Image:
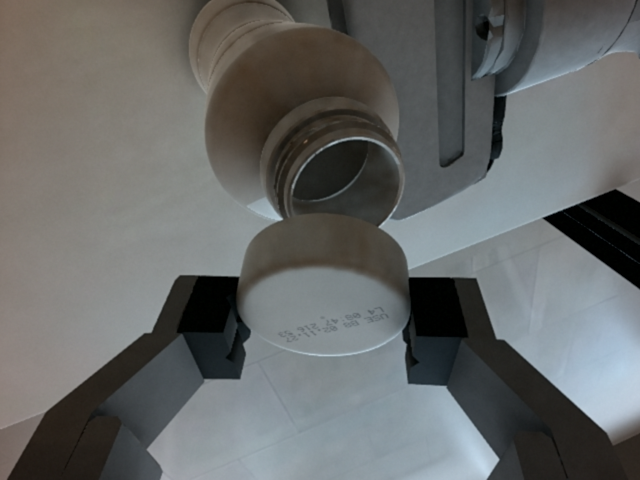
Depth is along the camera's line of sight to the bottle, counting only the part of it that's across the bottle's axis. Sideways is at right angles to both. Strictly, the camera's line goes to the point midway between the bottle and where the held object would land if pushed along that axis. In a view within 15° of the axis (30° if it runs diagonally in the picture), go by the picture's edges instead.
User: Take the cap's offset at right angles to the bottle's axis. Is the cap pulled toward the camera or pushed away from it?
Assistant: pushed
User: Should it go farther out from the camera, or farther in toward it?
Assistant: Farther in toward the camera, 4 mm.
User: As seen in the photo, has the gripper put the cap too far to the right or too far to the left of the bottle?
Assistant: It has put it too far to the left.
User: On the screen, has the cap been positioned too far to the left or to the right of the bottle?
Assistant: It has been positioned too far to the left.
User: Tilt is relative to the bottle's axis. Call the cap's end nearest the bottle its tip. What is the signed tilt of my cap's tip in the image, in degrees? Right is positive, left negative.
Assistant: 22.8°
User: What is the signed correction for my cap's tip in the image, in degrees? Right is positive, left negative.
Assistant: -22.8°
